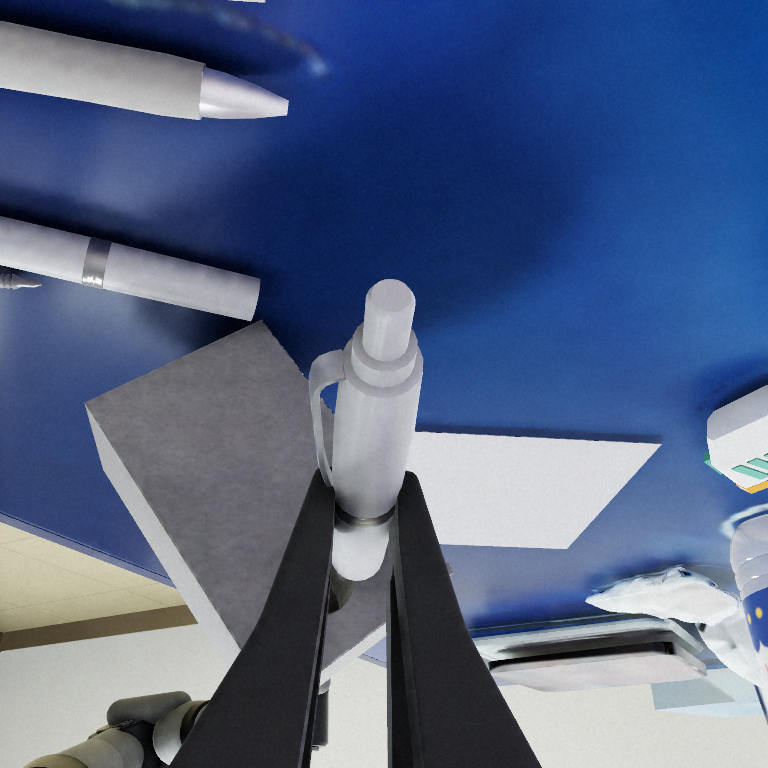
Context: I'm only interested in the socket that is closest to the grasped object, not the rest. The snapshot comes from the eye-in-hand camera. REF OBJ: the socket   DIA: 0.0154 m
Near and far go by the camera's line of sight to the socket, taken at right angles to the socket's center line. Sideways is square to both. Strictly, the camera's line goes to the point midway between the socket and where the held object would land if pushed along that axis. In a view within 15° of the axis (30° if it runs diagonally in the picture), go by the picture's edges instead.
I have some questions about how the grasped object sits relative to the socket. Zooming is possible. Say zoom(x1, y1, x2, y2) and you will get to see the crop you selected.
zoom(210, 440, 440, 670)
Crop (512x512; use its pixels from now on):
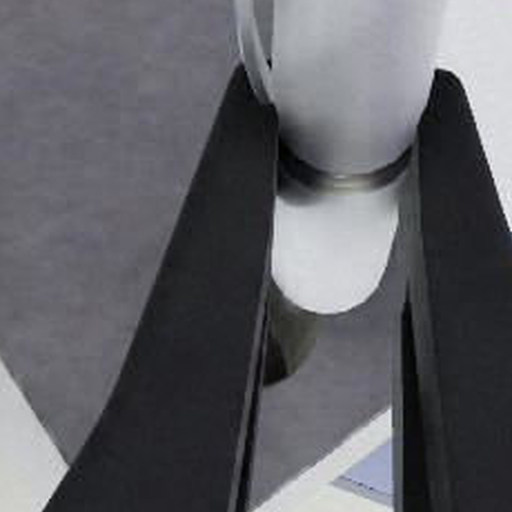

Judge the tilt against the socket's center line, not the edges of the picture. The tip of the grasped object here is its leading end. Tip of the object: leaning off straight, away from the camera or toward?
Away

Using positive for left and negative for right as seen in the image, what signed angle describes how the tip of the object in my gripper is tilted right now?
-6°

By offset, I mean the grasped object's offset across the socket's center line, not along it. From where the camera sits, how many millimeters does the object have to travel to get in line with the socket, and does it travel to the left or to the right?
4.4 mm, to the left

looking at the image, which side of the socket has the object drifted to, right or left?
right

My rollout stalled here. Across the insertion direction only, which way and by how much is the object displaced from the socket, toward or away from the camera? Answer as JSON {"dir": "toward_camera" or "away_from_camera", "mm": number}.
{"dir": "away_from_camera", "mm": 2.1}

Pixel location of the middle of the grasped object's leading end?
[327, 254]

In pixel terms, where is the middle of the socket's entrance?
[249, 315]

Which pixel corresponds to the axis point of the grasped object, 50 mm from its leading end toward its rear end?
[348, 58]

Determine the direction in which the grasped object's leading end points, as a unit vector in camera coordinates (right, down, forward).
[-0.06, 0.47, 0.88]

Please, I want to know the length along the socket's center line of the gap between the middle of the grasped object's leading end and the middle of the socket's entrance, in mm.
20.8 mm

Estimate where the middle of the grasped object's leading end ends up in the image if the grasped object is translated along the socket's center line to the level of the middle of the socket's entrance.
[294, 316]

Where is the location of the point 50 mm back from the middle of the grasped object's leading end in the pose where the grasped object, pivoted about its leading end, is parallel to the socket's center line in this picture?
[445, 31]
